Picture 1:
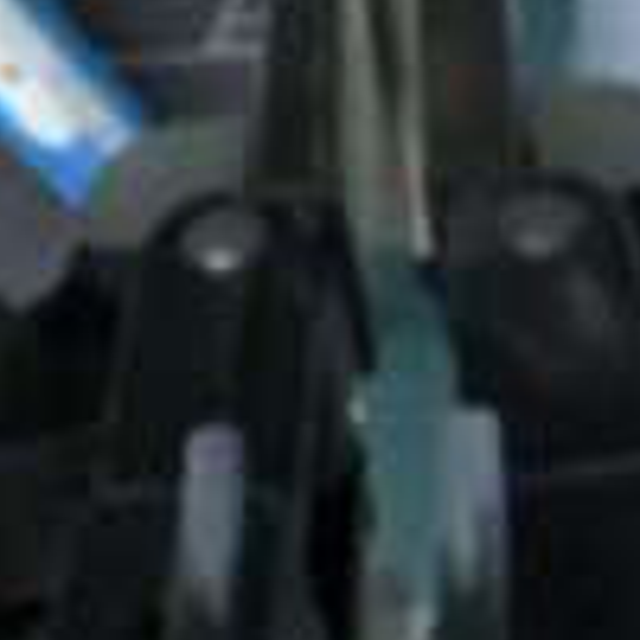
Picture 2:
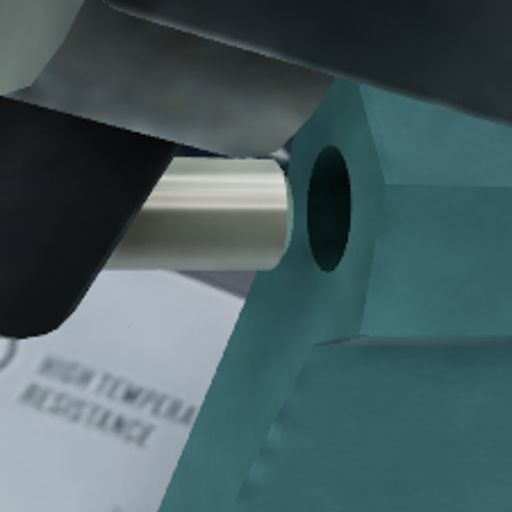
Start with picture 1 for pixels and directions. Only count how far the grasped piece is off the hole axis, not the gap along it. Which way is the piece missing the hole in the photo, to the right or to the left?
It's missing it to the left.
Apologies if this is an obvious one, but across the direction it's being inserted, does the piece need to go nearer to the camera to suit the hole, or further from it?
further
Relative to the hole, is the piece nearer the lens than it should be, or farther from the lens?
Nearer
